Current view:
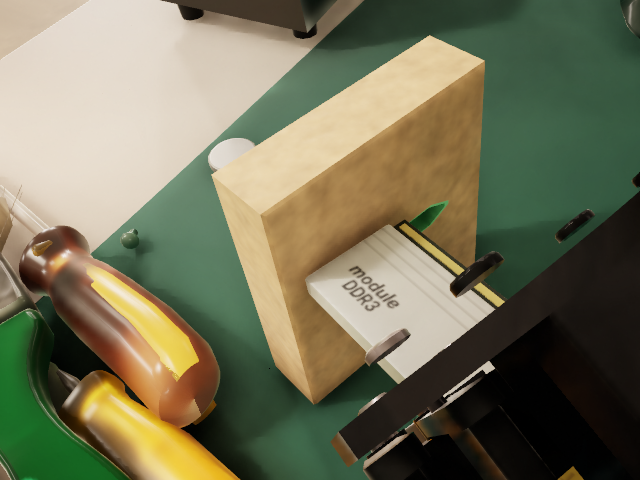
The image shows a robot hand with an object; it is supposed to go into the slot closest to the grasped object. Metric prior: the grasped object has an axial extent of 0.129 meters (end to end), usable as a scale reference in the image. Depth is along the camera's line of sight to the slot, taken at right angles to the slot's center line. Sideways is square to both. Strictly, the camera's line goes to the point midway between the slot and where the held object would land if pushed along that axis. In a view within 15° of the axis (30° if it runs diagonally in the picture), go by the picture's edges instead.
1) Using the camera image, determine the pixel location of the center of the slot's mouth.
(403,236)
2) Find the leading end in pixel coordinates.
(356,252)
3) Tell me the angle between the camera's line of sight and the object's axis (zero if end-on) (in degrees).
54°
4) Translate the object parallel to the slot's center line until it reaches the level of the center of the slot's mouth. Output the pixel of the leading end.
(349,246)
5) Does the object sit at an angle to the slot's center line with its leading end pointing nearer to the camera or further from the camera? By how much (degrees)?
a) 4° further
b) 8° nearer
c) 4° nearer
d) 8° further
a
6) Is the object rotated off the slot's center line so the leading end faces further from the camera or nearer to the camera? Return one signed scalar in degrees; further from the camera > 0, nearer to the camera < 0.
+4
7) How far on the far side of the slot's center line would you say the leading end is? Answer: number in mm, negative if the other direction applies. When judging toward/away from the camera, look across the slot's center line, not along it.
-18.4
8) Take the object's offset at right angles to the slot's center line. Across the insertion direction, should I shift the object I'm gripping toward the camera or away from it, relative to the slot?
I should shift it away from the camera.
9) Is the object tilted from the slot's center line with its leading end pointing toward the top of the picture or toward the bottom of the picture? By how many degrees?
up, 3°
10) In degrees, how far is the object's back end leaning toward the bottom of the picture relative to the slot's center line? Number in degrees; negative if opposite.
+3
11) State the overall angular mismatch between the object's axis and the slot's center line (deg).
5°
